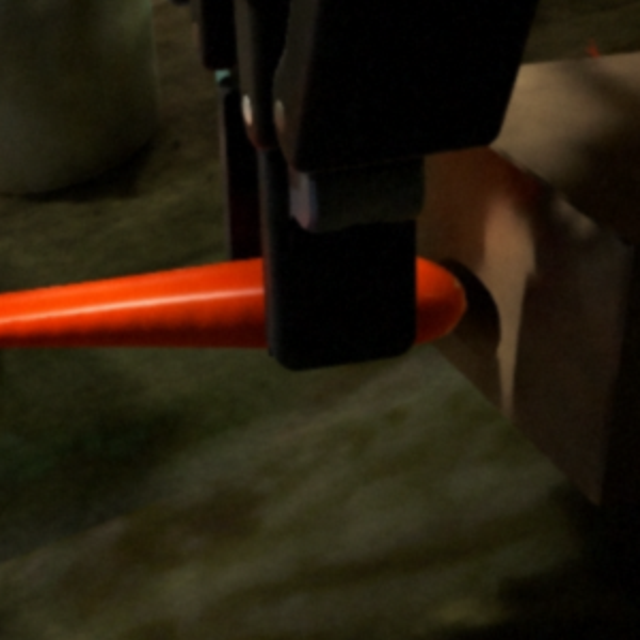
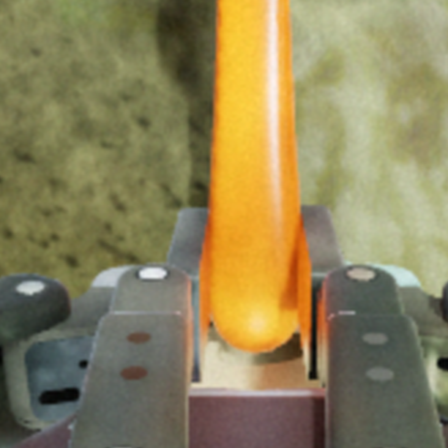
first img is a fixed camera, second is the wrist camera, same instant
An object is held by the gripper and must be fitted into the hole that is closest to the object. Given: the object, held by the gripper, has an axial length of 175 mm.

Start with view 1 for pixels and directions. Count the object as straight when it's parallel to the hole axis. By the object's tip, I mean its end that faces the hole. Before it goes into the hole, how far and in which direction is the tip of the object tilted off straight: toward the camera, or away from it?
4° toward the camera

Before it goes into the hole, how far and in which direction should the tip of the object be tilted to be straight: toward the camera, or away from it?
4° away from the camera

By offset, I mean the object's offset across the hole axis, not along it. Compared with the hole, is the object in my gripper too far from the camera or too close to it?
It's too close to the camera.

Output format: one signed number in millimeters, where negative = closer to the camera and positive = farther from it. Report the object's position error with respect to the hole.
-2.9

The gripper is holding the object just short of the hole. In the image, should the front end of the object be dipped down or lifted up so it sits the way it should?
up
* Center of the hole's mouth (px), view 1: (466, 306)
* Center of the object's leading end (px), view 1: (461, 294)
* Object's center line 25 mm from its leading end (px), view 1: (310, 303)
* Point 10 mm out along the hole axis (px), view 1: (409, 314)
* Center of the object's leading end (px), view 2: (256, 349)
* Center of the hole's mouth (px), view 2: (264, 348)
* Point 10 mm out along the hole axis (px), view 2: (259, 311)
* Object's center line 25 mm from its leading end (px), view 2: (253, 251)
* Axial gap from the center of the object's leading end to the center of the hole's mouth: 1.9 mm
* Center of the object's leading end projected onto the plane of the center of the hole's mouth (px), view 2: (257, 356)
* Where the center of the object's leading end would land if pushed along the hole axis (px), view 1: (472, 293)
